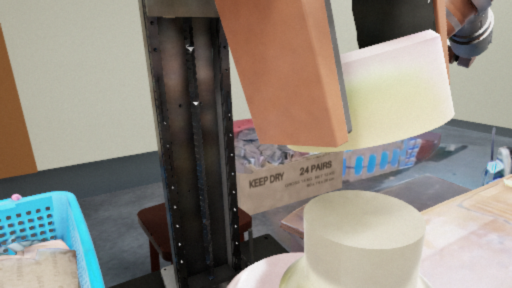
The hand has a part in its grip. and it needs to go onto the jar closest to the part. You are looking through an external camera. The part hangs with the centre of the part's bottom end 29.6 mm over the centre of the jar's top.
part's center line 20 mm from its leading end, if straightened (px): [366, 60]
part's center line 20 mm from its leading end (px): [349, 62]
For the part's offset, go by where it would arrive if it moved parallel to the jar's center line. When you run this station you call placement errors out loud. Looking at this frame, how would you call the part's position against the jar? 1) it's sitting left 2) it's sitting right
1
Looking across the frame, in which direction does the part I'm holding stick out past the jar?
To the left.
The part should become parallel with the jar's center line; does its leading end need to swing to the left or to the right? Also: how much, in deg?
left, 14.6°
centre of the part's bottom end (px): [362, 126]
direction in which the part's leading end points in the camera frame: [0.27, 0.94, 0.19]
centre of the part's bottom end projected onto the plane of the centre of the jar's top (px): [356, 211]
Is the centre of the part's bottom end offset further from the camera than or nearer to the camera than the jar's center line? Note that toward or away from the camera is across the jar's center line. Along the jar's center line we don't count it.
further
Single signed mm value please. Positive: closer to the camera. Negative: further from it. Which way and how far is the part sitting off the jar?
-1.5
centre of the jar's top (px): [361, 214]
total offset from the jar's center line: 2.3 mm
